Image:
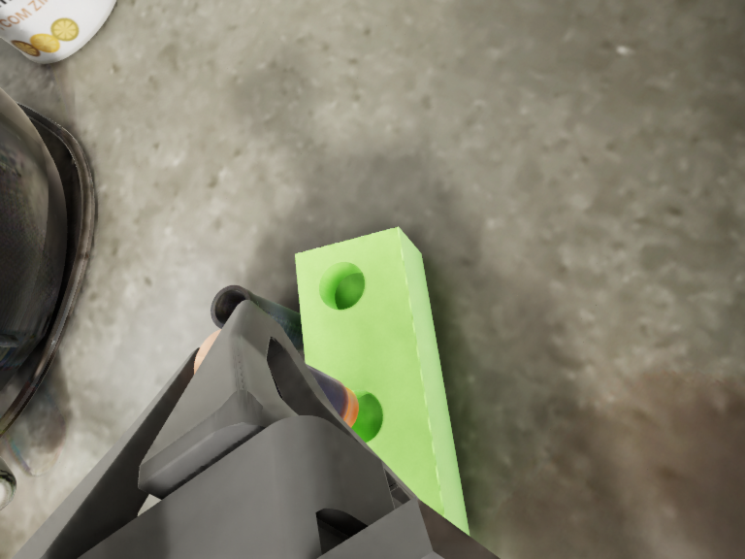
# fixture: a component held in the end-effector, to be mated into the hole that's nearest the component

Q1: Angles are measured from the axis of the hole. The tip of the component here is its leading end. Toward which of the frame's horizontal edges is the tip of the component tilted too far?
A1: Toward the bottom edge
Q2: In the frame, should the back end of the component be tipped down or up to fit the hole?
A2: down
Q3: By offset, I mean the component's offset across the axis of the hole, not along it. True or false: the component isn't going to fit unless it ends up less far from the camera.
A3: False
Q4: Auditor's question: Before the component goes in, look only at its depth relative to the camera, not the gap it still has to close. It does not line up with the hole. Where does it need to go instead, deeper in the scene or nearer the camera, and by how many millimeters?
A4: Deeper in the scene, 2 mm
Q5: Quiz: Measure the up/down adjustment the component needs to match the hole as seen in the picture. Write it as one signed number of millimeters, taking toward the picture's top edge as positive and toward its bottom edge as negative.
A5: -1 mm
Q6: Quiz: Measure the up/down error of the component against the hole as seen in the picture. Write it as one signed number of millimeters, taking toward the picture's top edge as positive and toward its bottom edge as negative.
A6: +1 mm
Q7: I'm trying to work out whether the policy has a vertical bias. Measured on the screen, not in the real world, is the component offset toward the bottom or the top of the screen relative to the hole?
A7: Top
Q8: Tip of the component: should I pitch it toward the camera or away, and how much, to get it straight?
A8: Away, 12°
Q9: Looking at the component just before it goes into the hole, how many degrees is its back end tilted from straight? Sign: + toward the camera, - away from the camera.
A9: -12°
